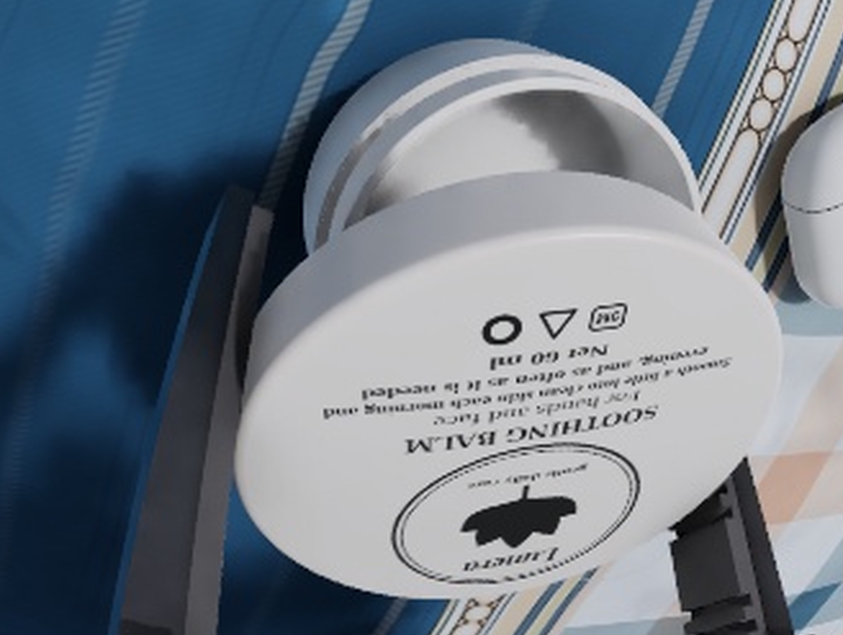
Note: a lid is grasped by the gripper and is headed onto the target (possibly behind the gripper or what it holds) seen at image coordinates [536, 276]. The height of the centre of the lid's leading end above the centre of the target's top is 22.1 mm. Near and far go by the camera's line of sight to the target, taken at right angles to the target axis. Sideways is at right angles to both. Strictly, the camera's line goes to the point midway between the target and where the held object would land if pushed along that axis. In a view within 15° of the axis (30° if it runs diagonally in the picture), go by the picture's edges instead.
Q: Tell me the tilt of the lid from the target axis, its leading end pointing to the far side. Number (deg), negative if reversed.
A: -7
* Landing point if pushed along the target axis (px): (457, 320)

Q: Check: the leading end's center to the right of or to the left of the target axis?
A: Left

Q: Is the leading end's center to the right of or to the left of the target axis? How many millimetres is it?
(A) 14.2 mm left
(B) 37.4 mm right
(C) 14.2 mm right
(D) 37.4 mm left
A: A
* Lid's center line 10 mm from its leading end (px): (525, 454)
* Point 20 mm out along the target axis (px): (590, 335)
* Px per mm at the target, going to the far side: 5.1

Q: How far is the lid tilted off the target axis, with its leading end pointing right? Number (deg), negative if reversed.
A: +10
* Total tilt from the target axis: 12 degrees
